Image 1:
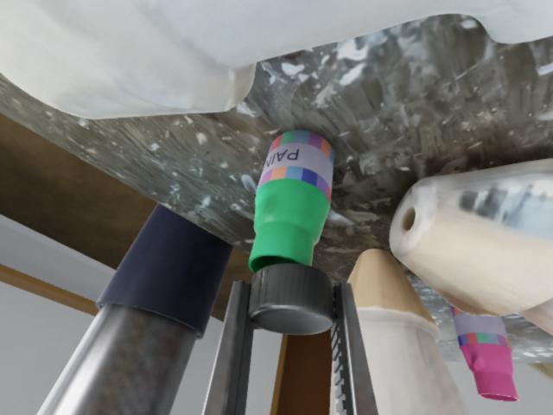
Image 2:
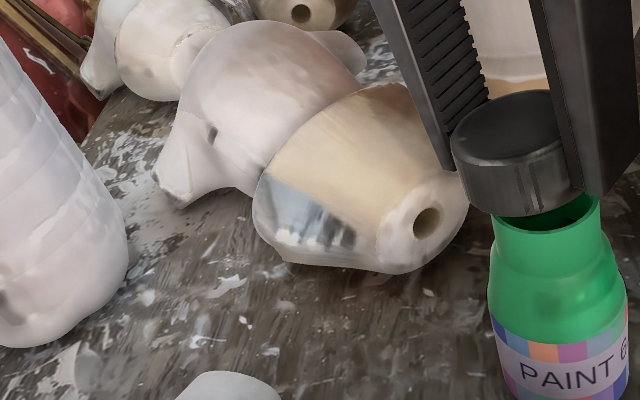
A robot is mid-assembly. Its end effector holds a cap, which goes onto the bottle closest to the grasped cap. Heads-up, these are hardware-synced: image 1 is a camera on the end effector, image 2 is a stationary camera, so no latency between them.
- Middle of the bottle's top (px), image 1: [278, 270]
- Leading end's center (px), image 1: [292, 282]
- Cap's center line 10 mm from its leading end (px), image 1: [291, 304]
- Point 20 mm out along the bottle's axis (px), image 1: [269, 316]
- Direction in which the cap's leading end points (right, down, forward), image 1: [0.07, -0.76, 0.64]
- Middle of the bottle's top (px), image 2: [542, 197]
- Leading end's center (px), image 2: [528, 175]
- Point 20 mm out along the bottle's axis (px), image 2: [534, 138]
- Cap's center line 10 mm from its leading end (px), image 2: [520, 145]
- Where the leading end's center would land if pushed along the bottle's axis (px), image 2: [529, 182]
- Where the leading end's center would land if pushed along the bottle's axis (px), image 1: [293, 276]
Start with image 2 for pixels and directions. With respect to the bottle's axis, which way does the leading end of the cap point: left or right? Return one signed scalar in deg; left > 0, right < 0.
-6
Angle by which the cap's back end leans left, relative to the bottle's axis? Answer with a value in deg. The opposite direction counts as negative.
6
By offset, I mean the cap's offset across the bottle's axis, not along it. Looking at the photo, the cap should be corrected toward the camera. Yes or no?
Yes
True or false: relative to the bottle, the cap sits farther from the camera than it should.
True
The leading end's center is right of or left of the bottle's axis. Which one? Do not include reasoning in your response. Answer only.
Left
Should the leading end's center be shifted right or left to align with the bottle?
Right
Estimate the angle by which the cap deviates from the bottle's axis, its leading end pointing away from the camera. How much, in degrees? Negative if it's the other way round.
-3
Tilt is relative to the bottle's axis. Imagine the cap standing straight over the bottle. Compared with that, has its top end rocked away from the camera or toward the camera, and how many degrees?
Away from the camera, 3 degrees.
